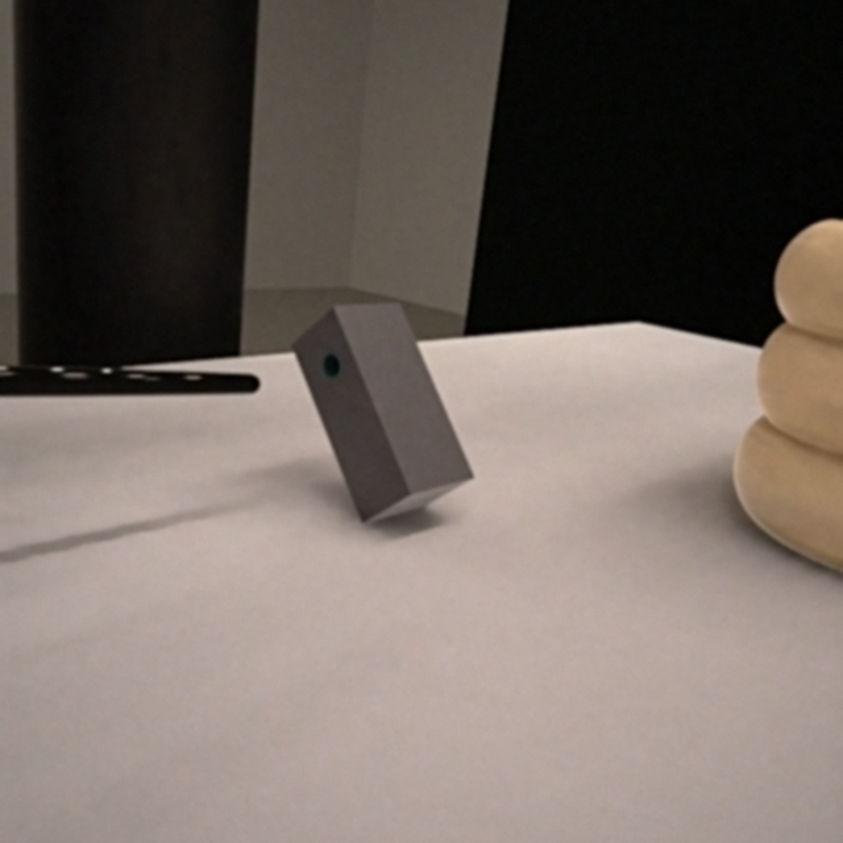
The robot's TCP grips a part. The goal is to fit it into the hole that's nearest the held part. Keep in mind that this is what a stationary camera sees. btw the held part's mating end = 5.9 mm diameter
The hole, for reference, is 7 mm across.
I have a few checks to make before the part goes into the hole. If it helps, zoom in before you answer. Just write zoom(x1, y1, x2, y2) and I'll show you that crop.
zoom(150, 280, 380, 510)
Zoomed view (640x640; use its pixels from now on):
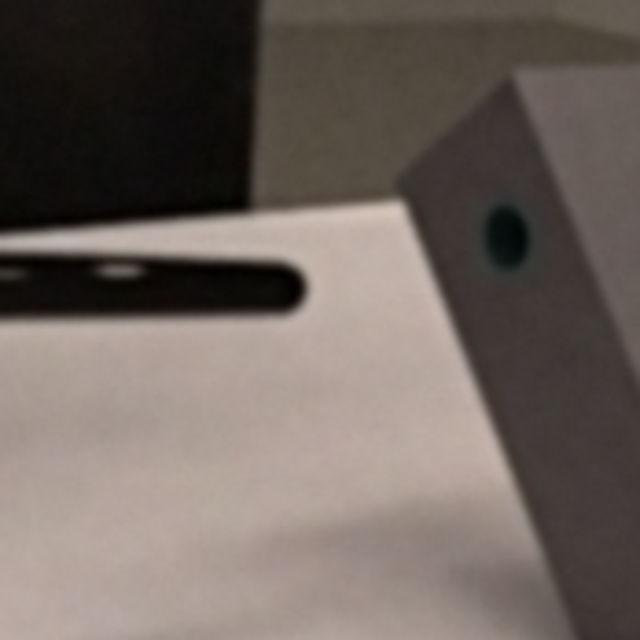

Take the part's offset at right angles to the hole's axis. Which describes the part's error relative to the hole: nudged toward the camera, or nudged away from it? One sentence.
It's nudged toward the camera.

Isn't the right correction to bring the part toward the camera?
No
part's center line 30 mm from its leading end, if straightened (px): x=21, y=321
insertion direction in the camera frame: [0.68, -0.12, 0.72]
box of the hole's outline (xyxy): [484, 204, 529, 272]
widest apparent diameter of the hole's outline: 68 px
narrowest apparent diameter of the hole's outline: 44 px
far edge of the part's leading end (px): x=287, y=290
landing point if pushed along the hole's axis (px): x=521, y=264
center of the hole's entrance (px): x=506, y=238

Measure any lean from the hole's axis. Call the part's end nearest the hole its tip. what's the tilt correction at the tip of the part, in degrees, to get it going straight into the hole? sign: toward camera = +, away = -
+2°

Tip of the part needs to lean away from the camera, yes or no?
No
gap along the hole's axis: 27.8 mm
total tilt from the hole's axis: 6°
